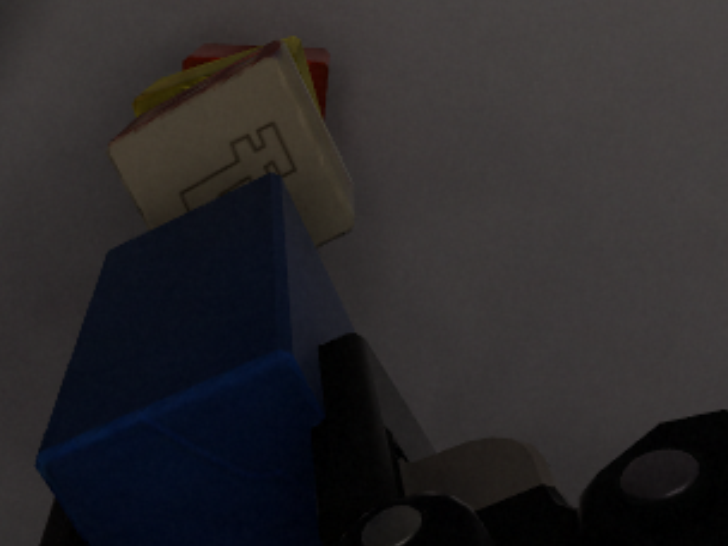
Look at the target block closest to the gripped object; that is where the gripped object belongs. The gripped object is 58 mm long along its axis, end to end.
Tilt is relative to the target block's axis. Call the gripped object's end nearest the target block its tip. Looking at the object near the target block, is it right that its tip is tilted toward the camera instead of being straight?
Yes

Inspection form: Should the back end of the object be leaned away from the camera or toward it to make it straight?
The back end should be leaned 4° toward the camera.

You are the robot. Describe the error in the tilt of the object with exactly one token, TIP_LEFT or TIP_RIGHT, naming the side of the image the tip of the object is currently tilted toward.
TIP_LEFT

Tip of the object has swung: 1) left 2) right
1

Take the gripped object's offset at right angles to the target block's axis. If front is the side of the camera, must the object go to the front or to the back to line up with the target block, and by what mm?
To the front, 13.4 mm.

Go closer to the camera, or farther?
Closer.

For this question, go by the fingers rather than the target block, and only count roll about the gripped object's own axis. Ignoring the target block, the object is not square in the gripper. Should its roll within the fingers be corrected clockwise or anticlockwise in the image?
Anticlockwise

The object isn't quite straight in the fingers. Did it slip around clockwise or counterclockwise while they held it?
It slipped around clockwise, 3 degrees.

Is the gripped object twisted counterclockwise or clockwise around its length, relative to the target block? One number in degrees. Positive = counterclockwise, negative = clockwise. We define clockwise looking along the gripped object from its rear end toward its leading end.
-1
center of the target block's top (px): (229, 188)
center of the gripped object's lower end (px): (230, 292)
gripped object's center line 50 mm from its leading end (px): (220, 474)
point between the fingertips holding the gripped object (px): (248, 467)

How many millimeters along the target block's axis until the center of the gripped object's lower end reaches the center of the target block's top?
Hard to tell when looking along the axis: probably 0 to 13 mm. A side view would help.
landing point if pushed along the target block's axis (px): (234, 278)
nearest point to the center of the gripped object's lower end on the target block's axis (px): (224, 199)
